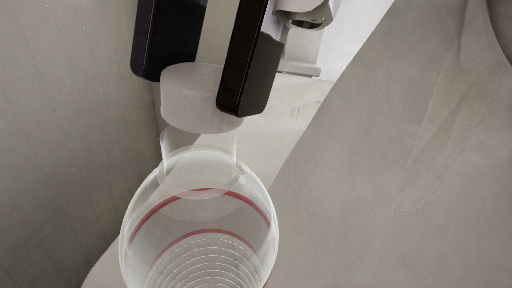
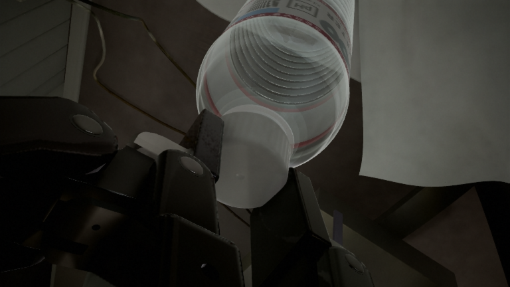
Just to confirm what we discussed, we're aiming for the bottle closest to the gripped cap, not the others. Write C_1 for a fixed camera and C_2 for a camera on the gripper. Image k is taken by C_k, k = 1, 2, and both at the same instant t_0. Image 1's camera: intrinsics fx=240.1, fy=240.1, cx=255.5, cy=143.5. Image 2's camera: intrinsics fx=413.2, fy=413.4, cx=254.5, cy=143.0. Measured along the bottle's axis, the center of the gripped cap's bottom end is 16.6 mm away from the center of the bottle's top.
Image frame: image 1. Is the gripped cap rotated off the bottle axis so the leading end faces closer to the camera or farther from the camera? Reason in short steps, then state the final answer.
Leading end at [204, 112]
10 mm back along its center line: [206, 84]
If it were straight, that would be at [203, 83]
The difference has a component of 0.3 px closer to the camera
At about 1.1 px/mm, that's 0.3 / 1.1 = 0.3 mm
Its rear end leans asin(0.3 / 10) = 2° that way, so its leading end points farther from the camera
Answer: Farther
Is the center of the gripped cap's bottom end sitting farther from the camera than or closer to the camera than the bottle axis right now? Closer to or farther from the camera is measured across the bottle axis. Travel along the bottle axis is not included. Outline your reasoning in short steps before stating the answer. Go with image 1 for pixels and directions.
Image 1: leading end at [204, 112], bottle at [201, 166]
Image 2: leading end at [246, 149], bottle at [253, 141]
Let g be the gap along the axis, d the offset away from image 1's camera, and s the offset to the right in image 1
s ≈ 1.7 mm
In image 1 it looks 18.2 mm out along the axis: 0.78 g + 0.62 d - 0.01 s = 18.2
In image 2 it looks 3.0 mm out along the axis: 0.59 g - 0.76 d - 0.28 s = 3.0
Solving: g = 16.7 mm, d = 8.4 mm
Answer: Farther
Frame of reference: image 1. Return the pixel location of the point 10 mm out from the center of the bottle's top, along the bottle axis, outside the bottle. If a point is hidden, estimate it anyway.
[200, 142]
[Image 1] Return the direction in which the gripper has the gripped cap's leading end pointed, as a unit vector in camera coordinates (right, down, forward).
[-0.18, 0.82, 0.55]
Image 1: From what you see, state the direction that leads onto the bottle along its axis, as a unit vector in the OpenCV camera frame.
[-0.09, 0.83, 0.54]
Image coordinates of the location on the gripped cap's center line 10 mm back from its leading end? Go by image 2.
[241, 170]
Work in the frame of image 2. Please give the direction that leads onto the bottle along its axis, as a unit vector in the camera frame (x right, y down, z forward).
[0.21, -0.55, 0.81]
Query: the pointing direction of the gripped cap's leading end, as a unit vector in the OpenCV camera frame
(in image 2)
[0.12, -0.58, 0.80]
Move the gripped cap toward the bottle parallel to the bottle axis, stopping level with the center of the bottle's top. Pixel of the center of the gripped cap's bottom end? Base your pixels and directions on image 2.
[257, 122]
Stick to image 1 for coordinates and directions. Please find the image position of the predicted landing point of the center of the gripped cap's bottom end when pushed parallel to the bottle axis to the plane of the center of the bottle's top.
[205, 152]
